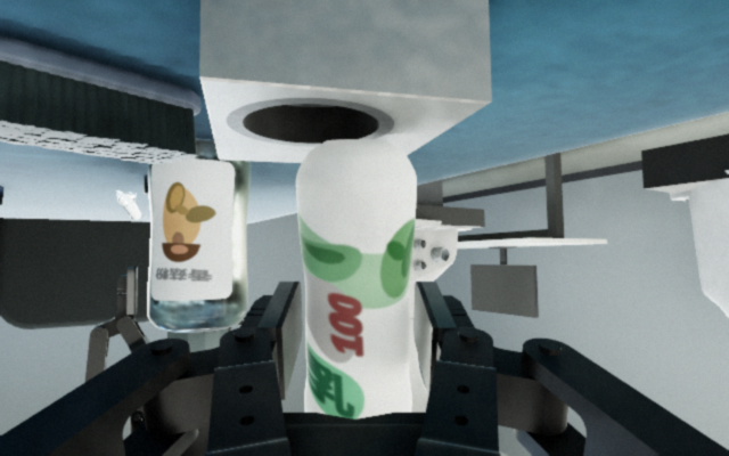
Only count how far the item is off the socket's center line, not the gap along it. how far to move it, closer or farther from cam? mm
farther, 4.4 mm

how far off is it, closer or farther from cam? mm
closer, 4.4 mm

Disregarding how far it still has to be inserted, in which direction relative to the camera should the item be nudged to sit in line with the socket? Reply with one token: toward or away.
away

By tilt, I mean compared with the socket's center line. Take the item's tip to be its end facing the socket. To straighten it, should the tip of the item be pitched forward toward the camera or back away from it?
The tip should be pitched back away from the camera.

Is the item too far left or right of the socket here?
right
